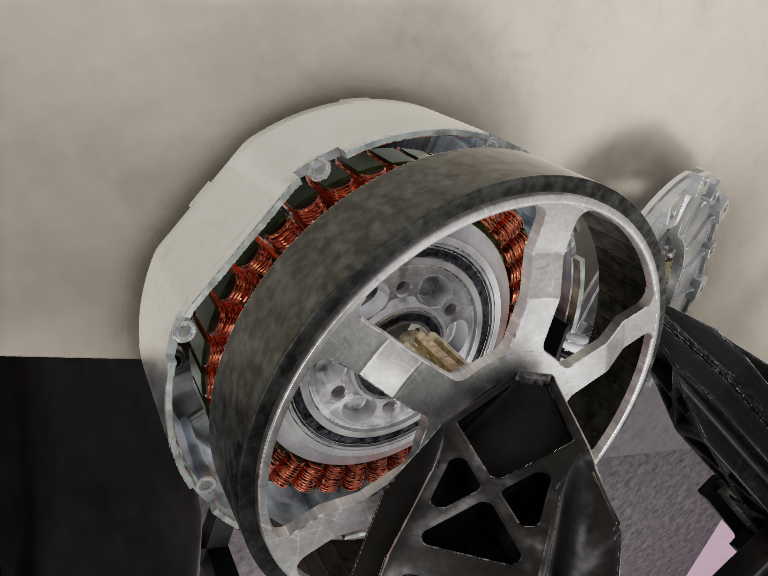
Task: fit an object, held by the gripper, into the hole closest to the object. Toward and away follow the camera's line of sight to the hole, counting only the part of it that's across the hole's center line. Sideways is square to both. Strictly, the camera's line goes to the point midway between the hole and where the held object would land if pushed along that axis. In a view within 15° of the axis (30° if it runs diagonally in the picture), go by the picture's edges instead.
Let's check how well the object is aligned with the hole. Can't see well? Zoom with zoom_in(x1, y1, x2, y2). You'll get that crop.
zoom_in(340, 250, 510, 420)
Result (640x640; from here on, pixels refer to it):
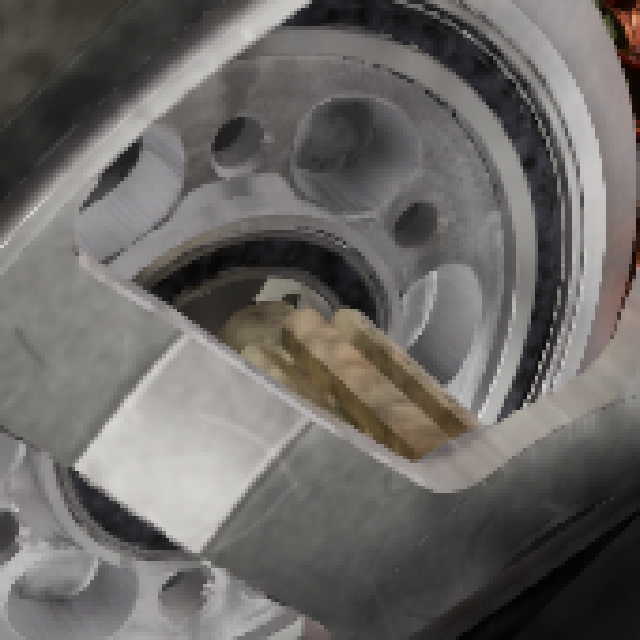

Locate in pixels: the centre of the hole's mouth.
[229, 398]

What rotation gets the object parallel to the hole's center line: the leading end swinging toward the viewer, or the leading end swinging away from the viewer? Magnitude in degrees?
1° away

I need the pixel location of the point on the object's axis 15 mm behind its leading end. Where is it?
[413, 507]

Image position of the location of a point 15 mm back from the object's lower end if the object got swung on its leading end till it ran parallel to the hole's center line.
[411, 505]

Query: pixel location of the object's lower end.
[254, 349]

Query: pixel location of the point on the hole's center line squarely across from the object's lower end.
[247, 417]

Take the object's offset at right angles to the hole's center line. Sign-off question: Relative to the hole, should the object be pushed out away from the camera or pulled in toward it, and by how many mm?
Out away from the camera, 3 mm

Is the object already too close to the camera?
Yes

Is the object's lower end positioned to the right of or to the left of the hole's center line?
right

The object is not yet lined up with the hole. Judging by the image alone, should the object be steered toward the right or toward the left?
Toward the left

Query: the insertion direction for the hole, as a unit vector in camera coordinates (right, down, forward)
[-0.48, -0.44, 0.76]

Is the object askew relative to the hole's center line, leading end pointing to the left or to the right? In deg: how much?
0°

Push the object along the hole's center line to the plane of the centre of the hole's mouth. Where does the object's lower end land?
[235, 330]

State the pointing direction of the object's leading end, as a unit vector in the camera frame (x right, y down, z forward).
[-0.49, -0.44, 0.75]

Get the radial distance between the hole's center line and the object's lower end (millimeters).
4

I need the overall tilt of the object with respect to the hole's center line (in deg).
1
